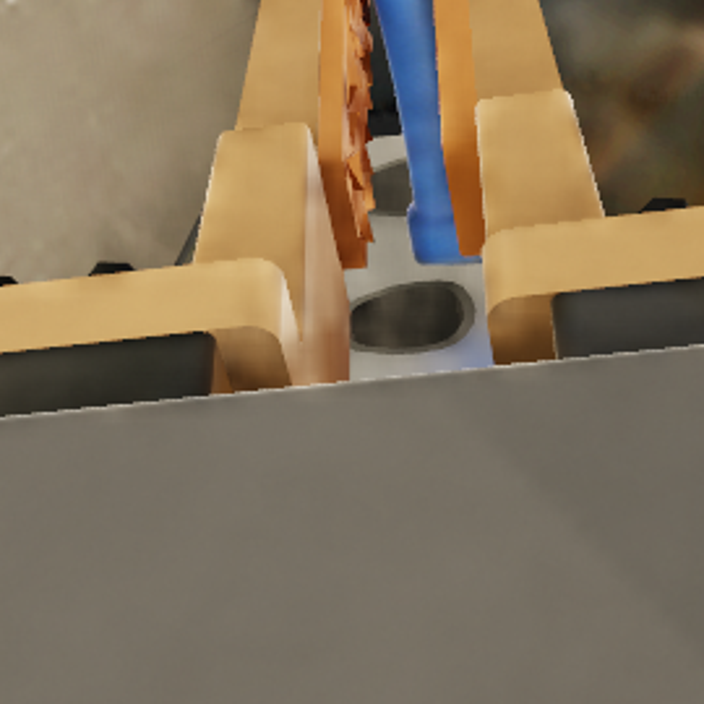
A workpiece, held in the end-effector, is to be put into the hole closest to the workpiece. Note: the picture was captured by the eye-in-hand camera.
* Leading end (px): [453, 263]
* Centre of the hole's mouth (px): [404, 317]
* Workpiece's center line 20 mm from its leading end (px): [428, 127]
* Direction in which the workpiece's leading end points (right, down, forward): [0.20, 0.72, 0.66]
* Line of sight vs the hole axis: 48 deg

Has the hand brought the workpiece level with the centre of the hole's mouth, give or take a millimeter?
No
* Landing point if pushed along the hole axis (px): [459, 296]
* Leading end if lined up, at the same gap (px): [398, 284]

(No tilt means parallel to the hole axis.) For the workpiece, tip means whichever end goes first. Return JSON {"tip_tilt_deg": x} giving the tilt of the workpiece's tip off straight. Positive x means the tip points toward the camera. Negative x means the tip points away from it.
{"tip_tilt_deg": -5}

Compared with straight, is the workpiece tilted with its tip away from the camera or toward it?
It's tilted with its tip away from the camera.

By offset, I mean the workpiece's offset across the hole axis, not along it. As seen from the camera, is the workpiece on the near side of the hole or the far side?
far

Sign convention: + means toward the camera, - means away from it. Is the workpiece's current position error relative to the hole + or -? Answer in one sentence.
The error is -.
